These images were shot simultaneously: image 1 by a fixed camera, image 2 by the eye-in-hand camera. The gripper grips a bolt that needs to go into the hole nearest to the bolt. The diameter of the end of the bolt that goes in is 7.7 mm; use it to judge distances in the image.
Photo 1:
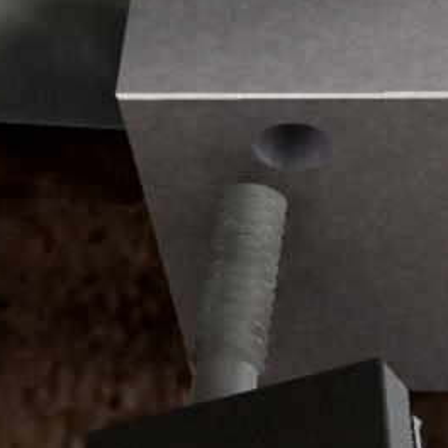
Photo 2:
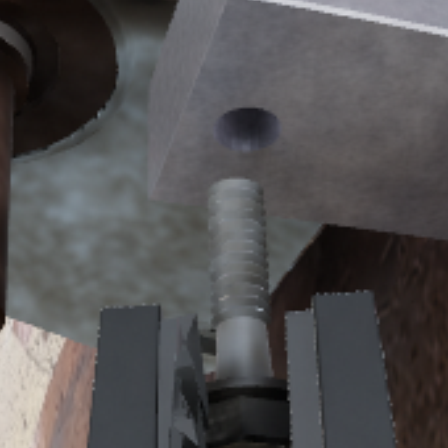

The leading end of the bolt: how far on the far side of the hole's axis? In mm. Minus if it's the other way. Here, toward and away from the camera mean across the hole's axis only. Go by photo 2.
3.9
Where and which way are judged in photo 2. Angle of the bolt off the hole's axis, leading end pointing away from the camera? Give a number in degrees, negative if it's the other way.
-4.3
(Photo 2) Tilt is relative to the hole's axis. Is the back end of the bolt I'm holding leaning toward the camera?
No.
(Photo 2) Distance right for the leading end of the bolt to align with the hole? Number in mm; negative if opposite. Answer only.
2.1
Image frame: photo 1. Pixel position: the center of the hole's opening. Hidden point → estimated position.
(294, 147)
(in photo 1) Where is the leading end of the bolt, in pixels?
(252, 202)
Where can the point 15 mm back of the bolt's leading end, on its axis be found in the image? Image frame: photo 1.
(233, 325)
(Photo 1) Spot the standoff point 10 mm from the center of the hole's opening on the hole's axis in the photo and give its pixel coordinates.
(290, 221)
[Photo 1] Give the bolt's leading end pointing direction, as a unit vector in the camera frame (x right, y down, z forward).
[0.09, -0.79, 0.61]
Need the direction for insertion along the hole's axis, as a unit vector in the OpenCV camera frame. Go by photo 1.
[0.02, -0.78, 0.63]
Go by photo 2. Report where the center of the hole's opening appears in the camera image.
(247, 129)
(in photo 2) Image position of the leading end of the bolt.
(235, 193)
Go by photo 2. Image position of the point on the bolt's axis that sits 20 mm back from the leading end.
(241, 327)
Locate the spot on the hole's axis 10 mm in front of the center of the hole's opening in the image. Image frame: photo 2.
(250, 188)
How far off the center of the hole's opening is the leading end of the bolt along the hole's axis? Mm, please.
7.9 mm
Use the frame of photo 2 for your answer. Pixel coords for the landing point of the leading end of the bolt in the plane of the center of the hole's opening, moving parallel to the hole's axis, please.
(233, 148)
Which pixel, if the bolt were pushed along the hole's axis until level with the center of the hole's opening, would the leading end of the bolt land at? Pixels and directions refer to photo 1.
(256, 143)
